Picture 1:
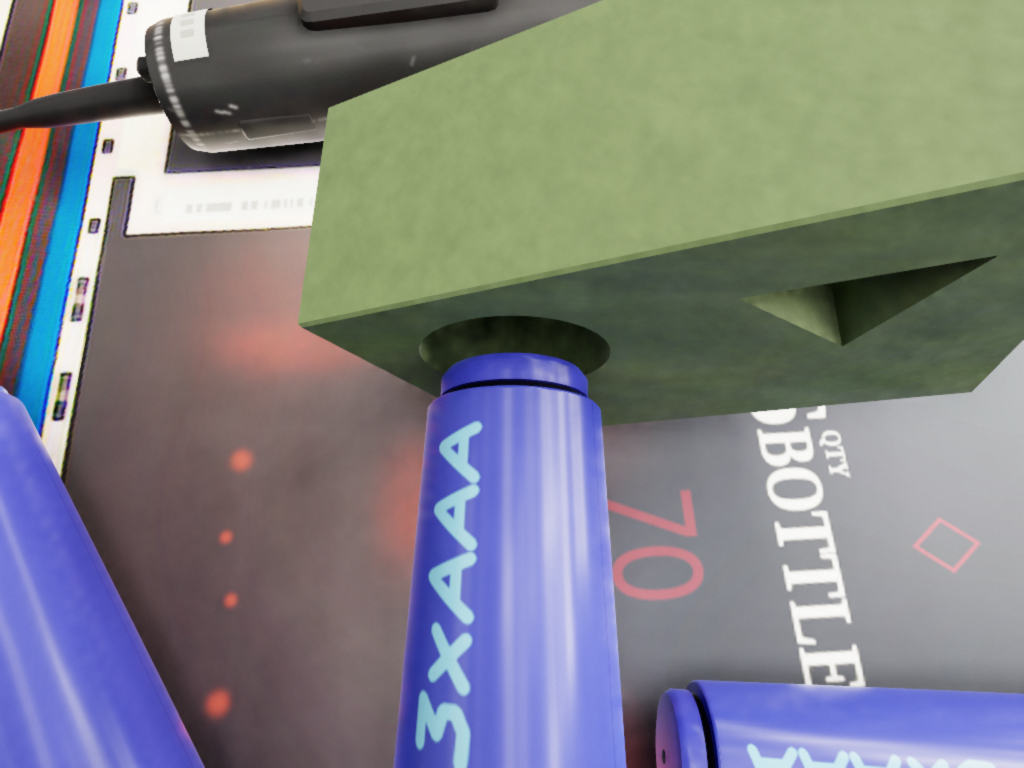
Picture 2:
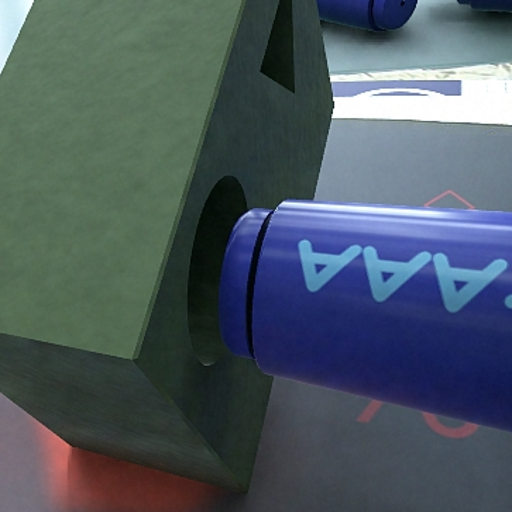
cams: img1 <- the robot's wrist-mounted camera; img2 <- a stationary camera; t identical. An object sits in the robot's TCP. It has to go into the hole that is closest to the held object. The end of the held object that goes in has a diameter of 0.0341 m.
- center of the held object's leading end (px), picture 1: (514, 371)
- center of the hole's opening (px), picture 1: (514, 356)
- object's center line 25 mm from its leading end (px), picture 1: (513, 504)
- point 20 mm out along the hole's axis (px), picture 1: (513, 460)
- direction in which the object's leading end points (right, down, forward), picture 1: [0.01, -0.95, 0.31]
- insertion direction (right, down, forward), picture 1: [0.01, -0.95, 0.31]
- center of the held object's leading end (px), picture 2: (235, 279)
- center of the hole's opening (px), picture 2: (221, 270)
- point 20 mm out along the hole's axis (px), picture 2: (331, 285)
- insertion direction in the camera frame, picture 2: [-0.87, -0.09, 0.49]
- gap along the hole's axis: 2.5 mm
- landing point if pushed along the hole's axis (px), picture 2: (222, 278)
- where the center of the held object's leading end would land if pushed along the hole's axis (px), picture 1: (514, 359)
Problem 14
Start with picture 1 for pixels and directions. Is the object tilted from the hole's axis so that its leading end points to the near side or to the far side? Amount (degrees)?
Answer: 0 deg
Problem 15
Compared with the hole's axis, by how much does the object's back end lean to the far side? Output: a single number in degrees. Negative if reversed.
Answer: 0
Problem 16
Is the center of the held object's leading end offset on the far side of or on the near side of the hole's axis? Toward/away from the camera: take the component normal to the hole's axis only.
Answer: far side
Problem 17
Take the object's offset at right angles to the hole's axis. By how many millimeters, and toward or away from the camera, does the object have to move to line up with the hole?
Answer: 2.0 mm toward the camera.
